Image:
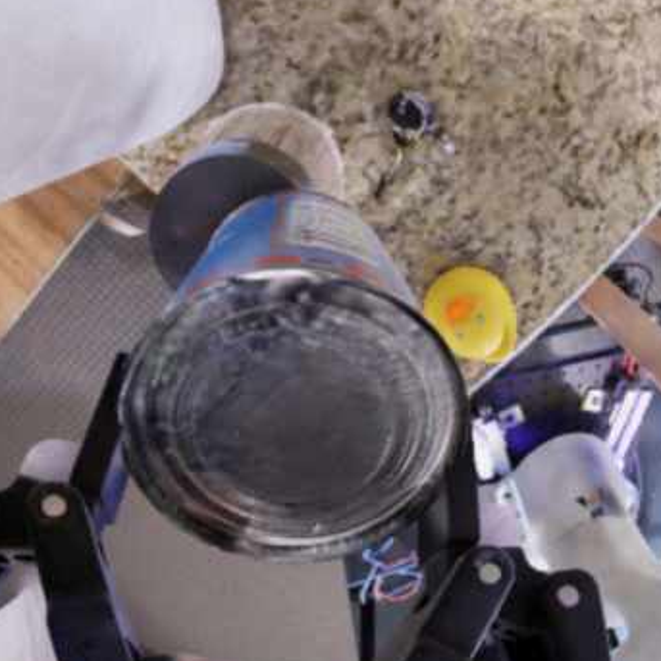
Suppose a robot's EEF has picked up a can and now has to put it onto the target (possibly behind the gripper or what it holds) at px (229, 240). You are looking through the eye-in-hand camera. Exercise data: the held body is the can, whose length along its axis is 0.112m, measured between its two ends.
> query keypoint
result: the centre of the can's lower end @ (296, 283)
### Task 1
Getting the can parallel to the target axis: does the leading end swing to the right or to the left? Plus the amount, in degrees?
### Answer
2° right

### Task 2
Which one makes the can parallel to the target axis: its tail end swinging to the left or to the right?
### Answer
Left

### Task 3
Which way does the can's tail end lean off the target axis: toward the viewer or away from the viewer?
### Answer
Toward

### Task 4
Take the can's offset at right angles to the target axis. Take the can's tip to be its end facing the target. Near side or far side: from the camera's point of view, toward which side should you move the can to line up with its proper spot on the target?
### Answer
Near side

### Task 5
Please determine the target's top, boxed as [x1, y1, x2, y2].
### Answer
[147, 155, 314, 318]

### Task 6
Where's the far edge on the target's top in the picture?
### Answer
(203, 313)

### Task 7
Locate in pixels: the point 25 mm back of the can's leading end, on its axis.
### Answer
(295, 304)

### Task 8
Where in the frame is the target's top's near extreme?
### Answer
(258, 160)

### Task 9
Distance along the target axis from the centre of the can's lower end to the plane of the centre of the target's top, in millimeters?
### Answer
13.6 mm

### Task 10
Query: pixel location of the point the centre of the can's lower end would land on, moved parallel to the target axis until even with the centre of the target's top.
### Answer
(298, 271)
